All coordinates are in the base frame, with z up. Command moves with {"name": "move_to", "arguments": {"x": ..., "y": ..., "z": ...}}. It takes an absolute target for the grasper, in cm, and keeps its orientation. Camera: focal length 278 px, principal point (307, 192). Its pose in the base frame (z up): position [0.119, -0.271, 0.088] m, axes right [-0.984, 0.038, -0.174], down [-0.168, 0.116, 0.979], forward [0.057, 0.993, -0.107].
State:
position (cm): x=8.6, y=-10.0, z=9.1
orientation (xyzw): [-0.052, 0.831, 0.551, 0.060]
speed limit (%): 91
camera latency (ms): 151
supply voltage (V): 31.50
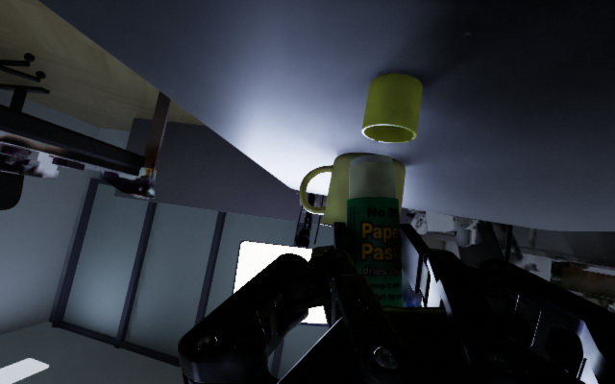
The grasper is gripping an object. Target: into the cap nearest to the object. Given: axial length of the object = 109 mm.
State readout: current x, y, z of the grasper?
x=8.6, y=-10.0, z=9.1
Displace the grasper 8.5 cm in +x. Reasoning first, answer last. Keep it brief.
Now at x=8.6, y=-10.0, z=9.1
Move by x=8.5, y=0.0, z=0.0
x: 8.6 + 8.5 = 17.1
y: -10.0 + 0.0 = -10.0
z: 9.1 + 0.0 = 9.1
So: {"name": "move_to", "arguments": {"x": 17.1, "y": -10.0, "z": 9.1}}
